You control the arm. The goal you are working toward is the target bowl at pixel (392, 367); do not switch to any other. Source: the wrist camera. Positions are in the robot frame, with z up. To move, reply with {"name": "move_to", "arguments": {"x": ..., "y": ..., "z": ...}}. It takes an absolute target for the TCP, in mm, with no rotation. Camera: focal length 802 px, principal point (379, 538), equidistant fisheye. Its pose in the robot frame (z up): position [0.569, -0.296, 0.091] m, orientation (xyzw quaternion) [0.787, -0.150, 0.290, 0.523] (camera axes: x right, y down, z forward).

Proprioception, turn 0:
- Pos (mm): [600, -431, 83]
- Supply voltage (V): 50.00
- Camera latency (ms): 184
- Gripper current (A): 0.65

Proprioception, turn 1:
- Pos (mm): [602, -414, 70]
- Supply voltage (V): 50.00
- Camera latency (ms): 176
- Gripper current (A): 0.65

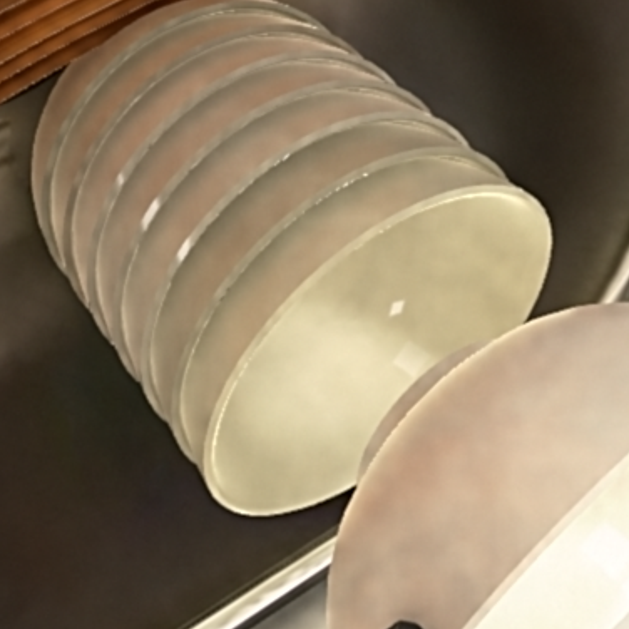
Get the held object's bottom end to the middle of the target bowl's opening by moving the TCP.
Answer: {"name": "move_to", "arguments": {"x": 614, "y": -434, "z": 39}}
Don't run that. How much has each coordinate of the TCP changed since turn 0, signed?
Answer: [2, 17, -13]
